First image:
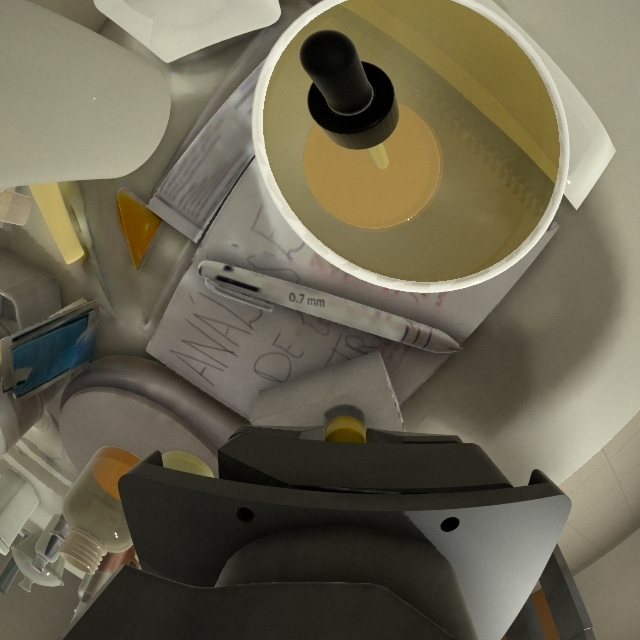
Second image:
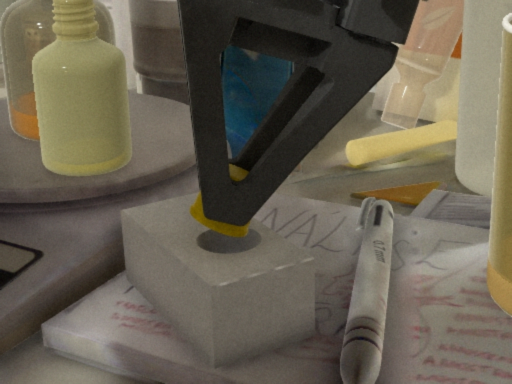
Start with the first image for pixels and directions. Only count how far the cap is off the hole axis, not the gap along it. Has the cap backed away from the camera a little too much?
Yes

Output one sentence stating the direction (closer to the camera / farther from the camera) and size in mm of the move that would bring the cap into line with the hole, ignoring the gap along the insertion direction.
Move it 4 mm closer to the camera.

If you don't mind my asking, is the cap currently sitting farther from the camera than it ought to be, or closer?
farther

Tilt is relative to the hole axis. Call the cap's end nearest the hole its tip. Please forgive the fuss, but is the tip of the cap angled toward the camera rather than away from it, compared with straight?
No

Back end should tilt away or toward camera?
away

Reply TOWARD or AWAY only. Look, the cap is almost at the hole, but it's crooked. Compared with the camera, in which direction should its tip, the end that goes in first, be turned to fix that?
TOWARD
